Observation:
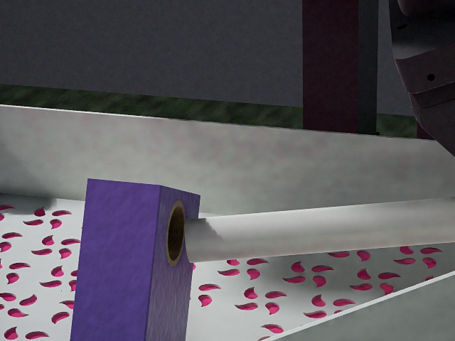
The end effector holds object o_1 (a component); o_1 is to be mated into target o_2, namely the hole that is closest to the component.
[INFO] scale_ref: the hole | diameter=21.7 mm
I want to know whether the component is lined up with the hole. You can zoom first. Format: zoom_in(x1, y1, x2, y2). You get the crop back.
zoom_in(150, 140, 340, 330)
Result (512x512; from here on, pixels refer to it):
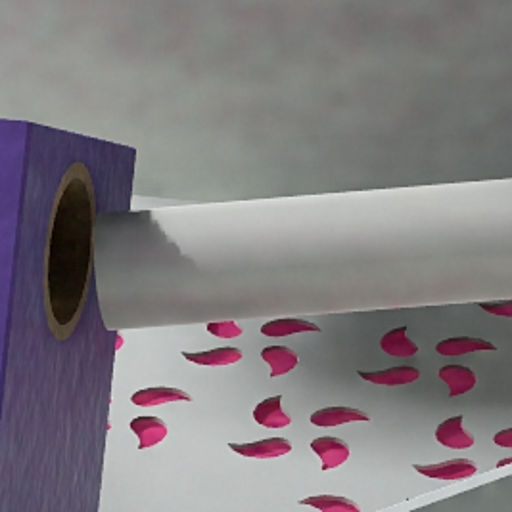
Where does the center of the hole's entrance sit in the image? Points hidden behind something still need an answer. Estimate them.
x=70, y=251
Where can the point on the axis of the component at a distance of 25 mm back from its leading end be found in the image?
x=273, y=258
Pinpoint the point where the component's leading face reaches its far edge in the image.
x=114, y=273
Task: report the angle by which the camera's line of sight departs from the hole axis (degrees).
74
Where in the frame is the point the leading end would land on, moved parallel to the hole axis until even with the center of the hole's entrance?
x=71, y=268
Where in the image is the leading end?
x=104, y=271
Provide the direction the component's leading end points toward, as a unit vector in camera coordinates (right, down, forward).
[-0.99, 0.09, 0.13]
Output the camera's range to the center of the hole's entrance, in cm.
55.1 cm
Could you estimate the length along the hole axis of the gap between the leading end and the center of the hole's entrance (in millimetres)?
5.0
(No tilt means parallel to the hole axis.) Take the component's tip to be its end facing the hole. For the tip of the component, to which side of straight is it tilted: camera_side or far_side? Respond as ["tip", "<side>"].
["tip", "camera_side"]
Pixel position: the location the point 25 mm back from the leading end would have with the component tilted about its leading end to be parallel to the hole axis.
x=269, y=288
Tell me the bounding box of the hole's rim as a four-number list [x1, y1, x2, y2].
[48, 177, 91, 324]
